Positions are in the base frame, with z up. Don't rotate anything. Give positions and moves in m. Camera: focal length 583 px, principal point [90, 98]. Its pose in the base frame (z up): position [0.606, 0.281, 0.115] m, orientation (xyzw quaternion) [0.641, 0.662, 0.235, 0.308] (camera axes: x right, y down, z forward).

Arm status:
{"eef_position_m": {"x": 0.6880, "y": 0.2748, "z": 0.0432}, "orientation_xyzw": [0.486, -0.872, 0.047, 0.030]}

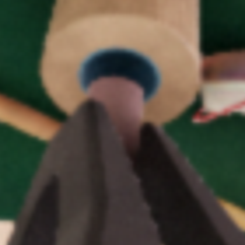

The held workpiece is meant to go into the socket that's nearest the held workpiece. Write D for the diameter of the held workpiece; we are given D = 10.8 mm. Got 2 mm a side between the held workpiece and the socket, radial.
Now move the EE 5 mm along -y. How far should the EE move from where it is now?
{"x": 0.0000, "y": -0.0050, "z": 0.0000}
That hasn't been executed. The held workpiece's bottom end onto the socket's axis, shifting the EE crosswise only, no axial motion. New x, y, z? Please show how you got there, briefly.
Now at {"x": 0.6880, "y": 0.2748, "z": 0.0432}
Move by {"x": -0.0005, "y": 0.0003, "z": 0.0000}
x: 0.6880 - 0.0005 = 0.6875
y: 0.2748 + 0.0003 = 0.2751
z: 0.0432 + 0.0000 = 0.0432
Answer: {"x": 0.6875, "y": 0.2751, "z": 0.0432}
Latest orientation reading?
[0.486, -0.872, 0.047, 0.030]
